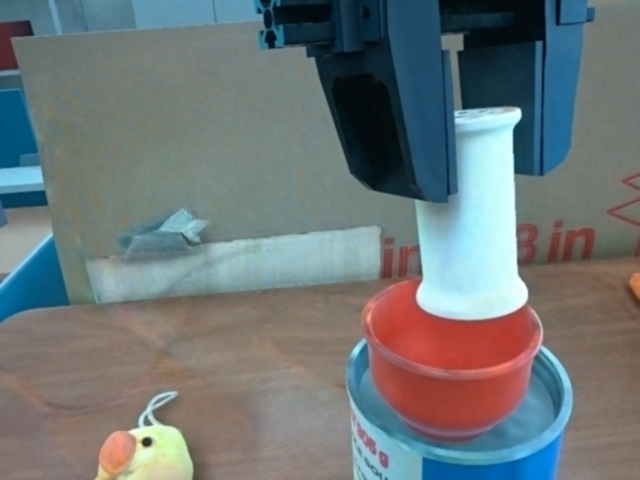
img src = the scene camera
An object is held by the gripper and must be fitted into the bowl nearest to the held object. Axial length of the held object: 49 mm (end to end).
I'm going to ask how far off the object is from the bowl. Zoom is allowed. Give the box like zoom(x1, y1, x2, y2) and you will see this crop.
zoom(180, 0, 550, 370)
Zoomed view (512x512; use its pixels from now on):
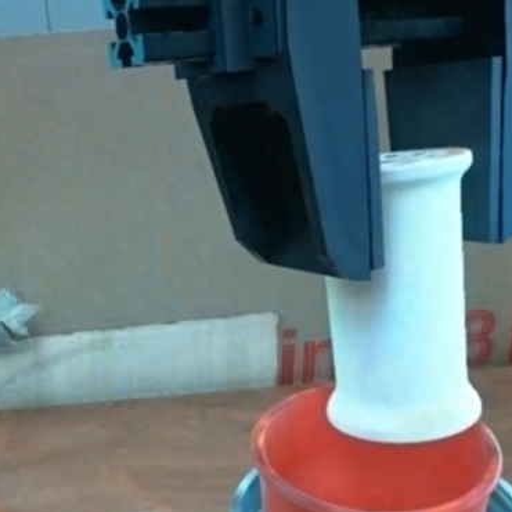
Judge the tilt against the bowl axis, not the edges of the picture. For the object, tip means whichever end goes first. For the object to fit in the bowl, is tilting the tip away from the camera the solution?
Yes
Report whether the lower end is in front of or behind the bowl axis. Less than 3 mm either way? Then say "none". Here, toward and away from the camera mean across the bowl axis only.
Behind
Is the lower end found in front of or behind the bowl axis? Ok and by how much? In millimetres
6.8 mm behind
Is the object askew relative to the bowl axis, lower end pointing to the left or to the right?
Right
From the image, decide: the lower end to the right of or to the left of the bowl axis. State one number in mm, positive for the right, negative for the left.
5.4
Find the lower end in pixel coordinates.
[402, 410]
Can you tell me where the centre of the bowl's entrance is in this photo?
[372, 439]
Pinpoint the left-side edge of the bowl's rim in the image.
[263, 429]
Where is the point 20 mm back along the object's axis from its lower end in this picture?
[395, 314]
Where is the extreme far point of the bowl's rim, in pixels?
[376, 386]
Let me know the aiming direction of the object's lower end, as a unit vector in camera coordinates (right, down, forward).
[0.15, 0.95, 0.28]
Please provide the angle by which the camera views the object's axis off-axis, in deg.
66.0
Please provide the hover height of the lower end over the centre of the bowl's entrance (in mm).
3.0
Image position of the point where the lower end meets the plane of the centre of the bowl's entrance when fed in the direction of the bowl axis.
[401, 423]
